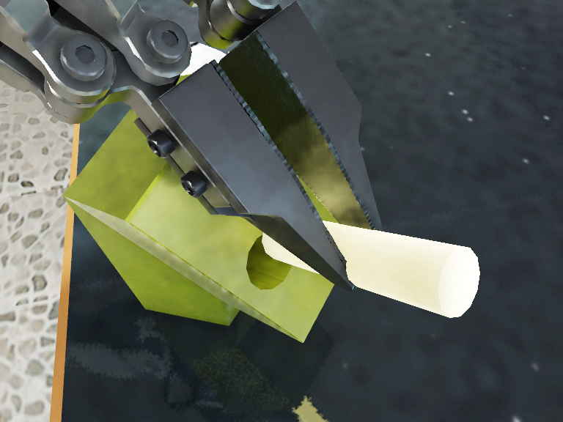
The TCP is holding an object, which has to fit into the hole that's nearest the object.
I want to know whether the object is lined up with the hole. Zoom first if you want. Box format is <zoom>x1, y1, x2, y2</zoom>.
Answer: <zoom>190, 70, 440, 320</zoom>
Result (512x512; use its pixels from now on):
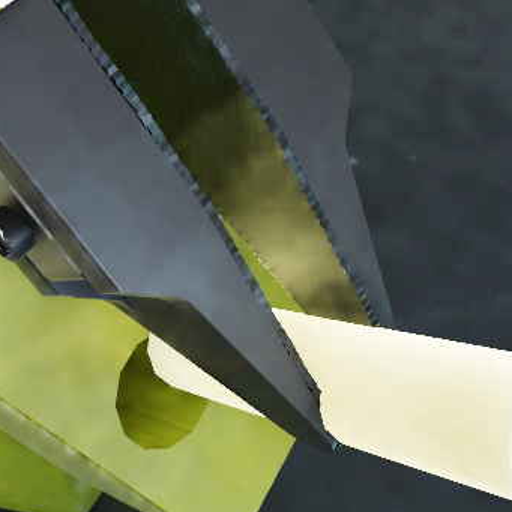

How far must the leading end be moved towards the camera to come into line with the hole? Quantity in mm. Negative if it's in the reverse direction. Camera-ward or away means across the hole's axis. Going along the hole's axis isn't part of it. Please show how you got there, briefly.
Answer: Leading end at [187, 340], hole at [166, 389]
Gap along the axis ≈ 7.0 mm
Pushed straight in, it lands at [156, 331]
Its miss has a component of 26.0 px towards the camera
Scale that way ≈ 4.88 px/mm
Offset = 26.0 / 4.88 = 5.3 mm
So: -5.3

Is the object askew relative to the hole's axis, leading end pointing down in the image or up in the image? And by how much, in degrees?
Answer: 0 degrees

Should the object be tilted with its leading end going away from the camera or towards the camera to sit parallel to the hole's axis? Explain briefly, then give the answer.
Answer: If it were straight, the object would be seen about 43° from end-on
It's seen about 37° from end-on
Its back end leans 43 - 37 = 6° towards the camera, so its leading end points away from the camera
So: towards
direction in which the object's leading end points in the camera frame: [-0.59, -0.11, 0.80]
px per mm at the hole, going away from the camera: 4.8
